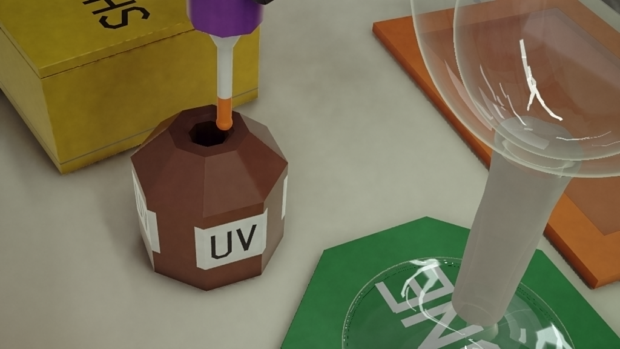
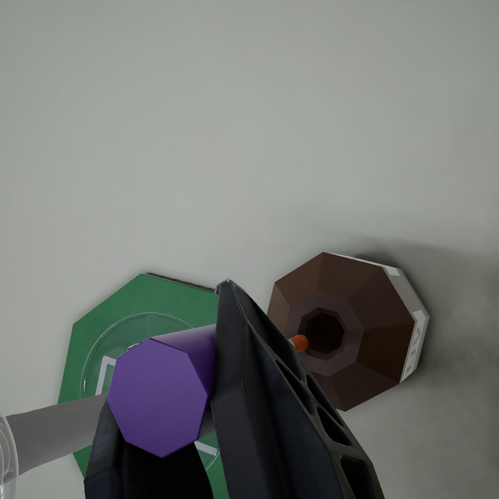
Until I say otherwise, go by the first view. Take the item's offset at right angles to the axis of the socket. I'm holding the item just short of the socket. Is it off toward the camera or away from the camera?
It's off toward the camera.
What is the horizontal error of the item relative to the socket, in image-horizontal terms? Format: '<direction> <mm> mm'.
right 4.5 mm
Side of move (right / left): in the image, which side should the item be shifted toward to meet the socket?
Left
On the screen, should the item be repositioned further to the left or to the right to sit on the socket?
It should be repositioned further to the left.
